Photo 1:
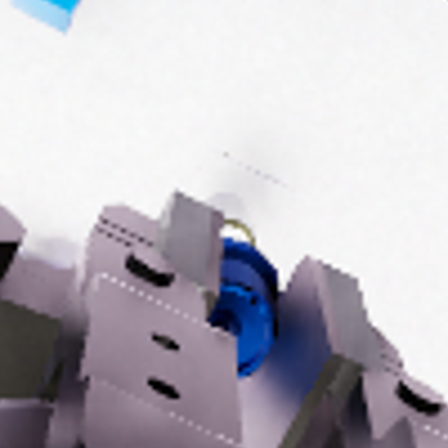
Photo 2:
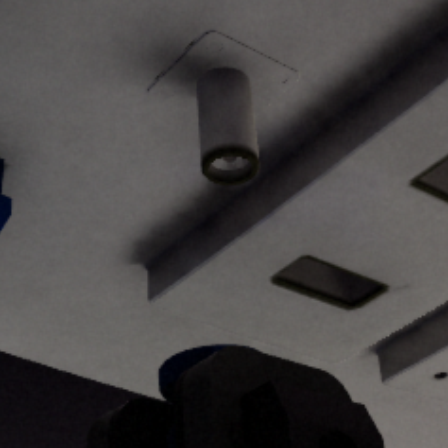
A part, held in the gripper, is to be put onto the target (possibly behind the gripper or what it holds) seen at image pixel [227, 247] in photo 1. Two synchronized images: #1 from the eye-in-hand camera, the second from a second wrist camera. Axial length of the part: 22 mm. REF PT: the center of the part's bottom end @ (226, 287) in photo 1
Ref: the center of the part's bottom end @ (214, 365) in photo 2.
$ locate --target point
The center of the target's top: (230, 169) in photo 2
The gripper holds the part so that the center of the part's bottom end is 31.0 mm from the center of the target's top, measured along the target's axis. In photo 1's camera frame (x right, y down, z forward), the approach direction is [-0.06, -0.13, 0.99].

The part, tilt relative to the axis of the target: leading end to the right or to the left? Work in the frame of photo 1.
right
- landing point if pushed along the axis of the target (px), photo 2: (205, 170)

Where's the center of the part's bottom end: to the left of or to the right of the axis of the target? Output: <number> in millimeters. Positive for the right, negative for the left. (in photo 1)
-0.5
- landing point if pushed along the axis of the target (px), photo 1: (222, 224)

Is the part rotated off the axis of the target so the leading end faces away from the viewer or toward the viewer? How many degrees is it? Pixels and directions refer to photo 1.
toward, 3.2 degrees

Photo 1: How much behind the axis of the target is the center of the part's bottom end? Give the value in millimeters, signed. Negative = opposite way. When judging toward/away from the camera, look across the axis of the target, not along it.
-3.6

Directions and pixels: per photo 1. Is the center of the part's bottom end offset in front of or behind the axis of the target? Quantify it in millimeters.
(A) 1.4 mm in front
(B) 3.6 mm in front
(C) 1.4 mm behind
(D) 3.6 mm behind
B
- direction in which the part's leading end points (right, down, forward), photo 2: [-0.09, -0.73, 0.68]
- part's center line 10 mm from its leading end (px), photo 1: (224, 316)
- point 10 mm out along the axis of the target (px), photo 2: (234, 227)
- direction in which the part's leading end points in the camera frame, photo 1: [-0.01, -0.18, 0.98]

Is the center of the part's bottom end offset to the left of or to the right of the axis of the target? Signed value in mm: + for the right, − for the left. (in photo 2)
-3.6
